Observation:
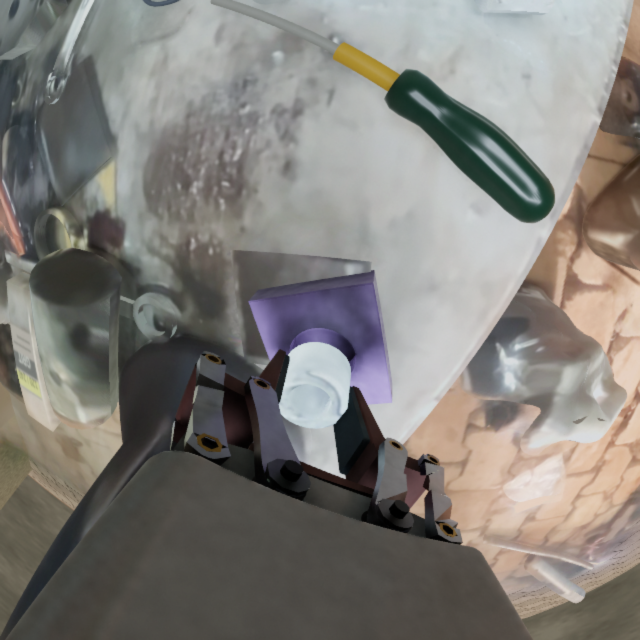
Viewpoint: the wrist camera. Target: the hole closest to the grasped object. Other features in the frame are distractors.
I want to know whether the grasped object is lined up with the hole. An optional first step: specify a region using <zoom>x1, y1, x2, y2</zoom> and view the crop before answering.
<zoom>270, 300, 390, 420</zoom>
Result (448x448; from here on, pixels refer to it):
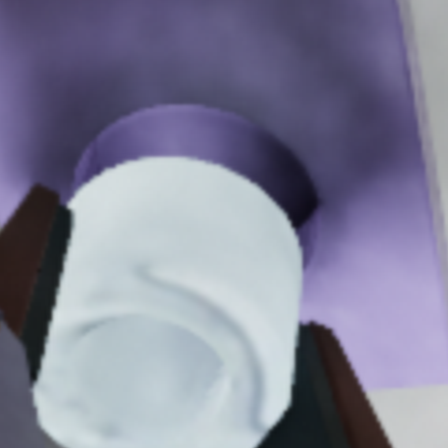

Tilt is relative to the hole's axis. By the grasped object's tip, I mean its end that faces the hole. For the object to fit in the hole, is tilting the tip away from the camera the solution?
No

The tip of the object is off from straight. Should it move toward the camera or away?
toward
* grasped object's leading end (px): (177, 264)
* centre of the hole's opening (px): (194, 213)
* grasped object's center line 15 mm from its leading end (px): (162, 324)
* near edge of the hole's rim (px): (226, 111)
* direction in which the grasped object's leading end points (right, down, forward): [0.14, -0.45, 0.88]
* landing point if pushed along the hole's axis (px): (192, 216)
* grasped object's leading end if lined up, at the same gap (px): (180, 261)
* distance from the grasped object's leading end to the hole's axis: 1 mm
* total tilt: 3 degrees
